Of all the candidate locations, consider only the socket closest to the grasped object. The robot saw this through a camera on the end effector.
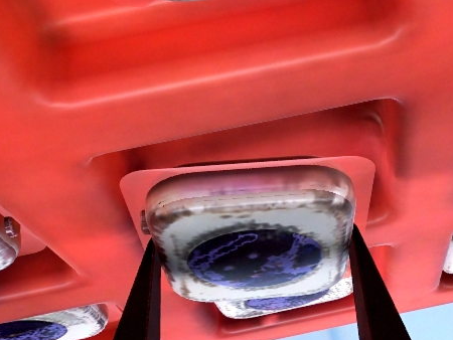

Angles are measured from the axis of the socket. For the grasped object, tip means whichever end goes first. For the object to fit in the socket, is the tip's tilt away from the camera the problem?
Yes
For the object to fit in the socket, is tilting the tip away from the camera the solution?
No
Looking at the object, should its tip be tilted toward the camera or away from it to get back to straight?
toward
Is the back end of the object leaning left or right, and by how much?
Left, 6°
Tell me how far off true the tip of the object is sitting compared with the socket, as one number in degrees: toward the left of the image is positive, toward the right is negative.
-6°
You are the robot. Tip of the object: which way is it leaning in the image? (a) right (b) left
a
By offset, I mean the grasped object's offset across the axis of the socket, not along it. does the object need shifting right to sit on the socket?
yes
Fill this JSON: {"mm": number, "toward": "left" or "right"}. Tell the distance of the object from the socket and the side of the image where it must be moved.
{"mm": 2.6, "toward": "right"}
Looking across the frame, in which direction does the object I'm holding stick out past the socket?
To the left.
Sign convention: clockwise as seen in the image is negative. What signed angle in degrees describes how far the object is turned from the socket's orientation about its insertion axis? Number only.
-6
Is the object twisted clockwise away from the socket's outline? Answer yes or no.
Yes
